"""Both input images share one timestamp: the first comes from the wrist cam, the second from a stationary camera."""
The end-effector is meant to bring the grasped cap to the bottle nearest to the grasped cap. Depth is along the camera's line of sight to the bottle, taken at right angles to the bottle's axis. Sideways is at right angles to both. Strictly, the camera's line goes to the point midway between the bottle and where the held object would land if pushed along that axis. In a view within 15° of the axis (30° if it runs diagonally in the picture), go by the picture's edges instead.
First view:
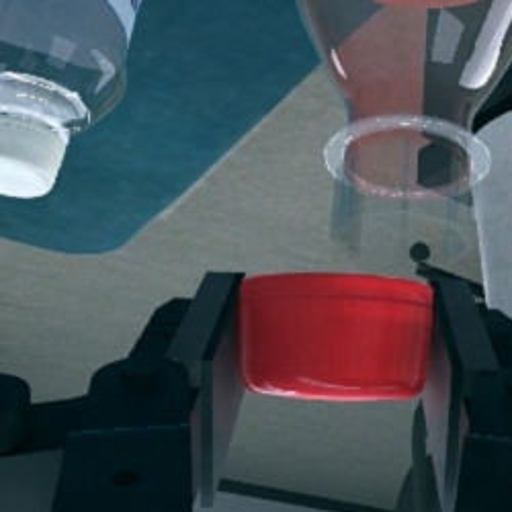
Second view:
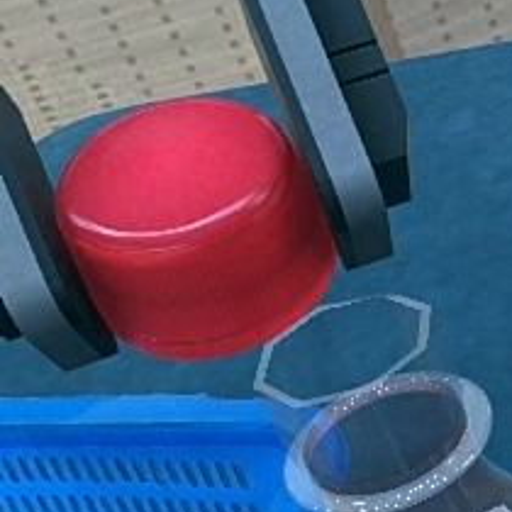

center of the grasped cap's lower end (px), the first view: (337, 284)
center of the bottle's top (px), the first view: (402, 242)
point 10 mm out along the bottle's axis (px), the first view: (399, 294)
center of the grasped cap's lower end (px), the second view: (219, 271)
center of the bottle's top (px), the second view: (343, 346)
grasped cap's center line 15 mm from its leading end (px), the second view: (177, 183)
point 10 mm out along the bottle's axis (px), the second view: (314, 284)
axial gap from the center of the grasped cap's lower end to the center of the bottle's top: 12.7 mm
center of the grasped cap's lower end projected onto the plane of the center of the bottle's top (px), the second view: (259, 348)
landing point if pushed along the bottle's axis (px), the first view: (343, 216)
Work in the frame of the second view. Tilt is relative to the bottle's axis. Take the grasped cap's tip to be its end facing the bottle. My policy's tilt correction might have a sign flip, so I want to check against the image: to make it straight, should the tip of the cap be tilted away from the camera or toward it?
The tip should be tilted toward the camera.
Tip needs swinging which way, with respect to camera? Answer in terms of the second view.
Toward the camera.
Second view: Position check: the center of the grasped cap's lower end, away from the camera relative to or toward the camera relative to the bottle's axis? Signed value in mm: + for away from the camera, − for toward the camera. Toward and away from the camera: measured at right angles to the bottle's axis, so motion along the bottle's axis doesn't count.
+9.1
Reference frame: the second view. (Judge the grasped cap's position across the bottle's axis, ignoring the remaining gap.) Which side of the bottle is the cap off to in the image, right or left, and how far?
Left, 10.4 mm
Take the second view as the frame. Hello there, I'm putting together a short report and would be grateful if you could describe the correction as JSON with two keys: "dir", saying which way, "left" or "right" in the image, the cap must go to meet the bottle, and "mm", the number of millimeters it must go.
{"dir": "right", "mm": 10.4}
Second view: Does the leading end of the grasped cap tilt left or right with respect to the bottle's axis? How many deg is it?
left, 2 degrees
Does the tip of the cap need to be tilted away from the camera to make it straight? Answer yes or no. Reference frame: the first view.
yes
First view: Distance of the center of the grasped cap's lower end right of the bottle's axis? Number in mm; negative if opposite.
-10.7
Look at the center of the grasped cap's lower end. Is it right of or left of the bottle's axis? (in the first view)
left
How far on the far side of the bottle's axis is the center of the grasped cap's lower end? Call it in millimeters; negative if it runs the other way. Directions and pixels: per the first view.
-8.7
